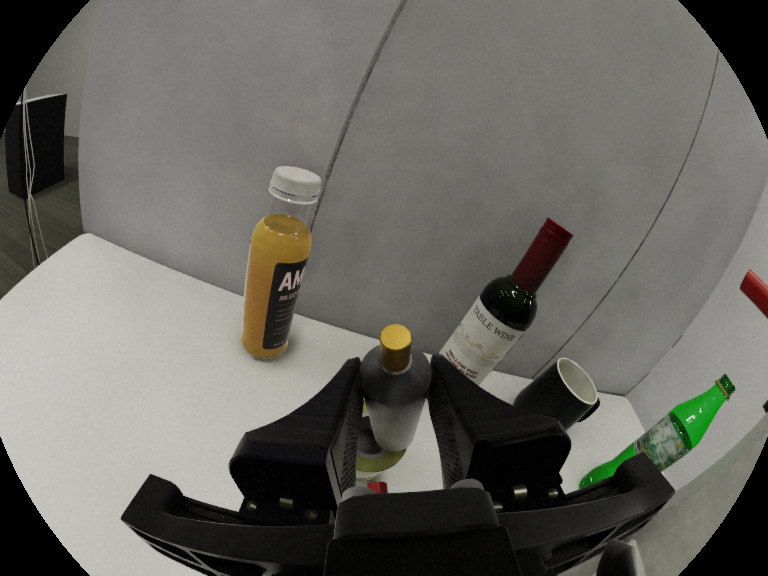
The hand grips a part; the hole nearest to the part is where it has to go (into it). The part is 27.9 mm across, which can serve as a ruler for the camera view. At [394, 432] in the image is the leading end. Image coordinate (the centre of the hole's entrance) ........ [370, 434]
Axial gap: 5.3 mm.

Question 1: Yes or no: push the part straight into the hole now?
No. Swing the part's rear end 12° right, pivoting on its leading end. Move the part 15.5 mm left and 1.1 mm down in the image. Then push it straight in.
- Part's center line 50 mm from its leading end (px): [394, 411]
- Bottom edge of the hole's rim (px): [370, 454]
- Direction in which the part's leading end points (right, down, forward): [0.03, 0.68, 0.73]
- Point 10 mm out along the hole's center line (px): [373, 431]
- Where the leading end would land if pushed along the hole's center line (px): [392, 434]
